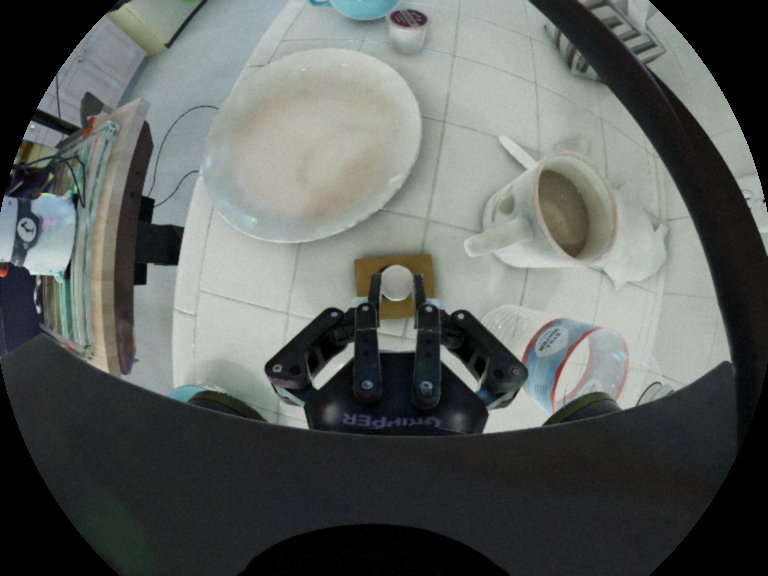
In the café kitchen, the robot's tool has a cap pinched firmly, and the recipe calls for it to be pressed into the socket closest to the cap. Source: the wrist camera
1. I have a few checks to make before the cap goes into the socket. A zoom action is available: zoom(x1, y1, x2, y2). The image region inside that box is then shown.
zoom(350, 270, 450, 370)
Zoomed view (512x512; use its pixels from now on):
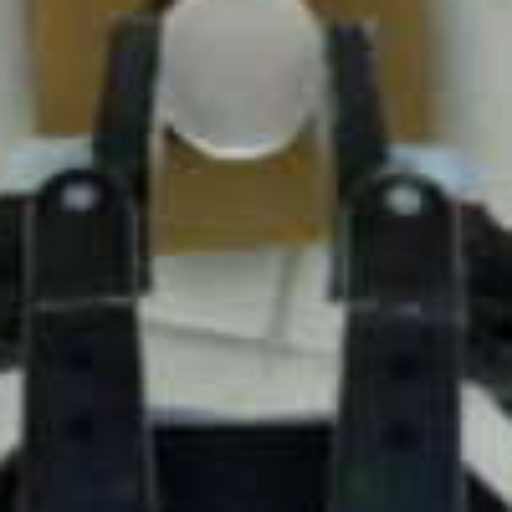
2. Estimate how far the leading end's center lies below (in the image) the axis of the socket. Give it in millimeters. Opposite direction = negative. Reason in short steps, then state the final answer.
Leading end at (237, 71), socket at (216, 63)
Gap along the axis ≈ 26.9 mm
Pushed straight in, it lands at (229, 66)
Its miss has a component of 3.0 px toward the bottom of the picture
Scale that way ≈ 5.92 px/mm
Offset = 3.0 / 5.92 = 0.5 mm
Answer: 0.5
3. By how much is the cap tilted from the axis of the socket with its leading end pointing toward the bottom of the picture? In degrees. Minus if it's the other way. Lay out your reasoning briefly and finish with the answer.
Leading end at (237, 71)
10 mm back along its center line: (239, 64)
If it were straight, that would be at (240, 73)
The difference has a component of 9.1 px toward the top of the picture
At about 7.03 px/mm, that's 9.1 / 7.03 = 1.3 mm
Its rear end leans asin(1.3 / 10) = 7° that way, so its leading end points toward the bottom of the picture
Answer: 7
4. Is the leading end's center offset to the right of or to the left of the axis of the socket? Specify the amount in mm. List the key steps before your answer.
Leading end at (237, 71), socket at (216, 63)
Gap along the axis ≈ 26.9 mm
Pushed straight in, it lands at (229, 66)
Its miss has a component of 13.1 px to the right
Scale that way ≈ 5.92 px/mm
Offset = 13.1 / 5.92 = 2.2 mm
Answer: right, 2.2 mm
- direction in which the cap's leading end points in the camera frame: [0.02, 0.08, 1.00]
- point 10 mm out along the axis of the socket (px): (218, 64)
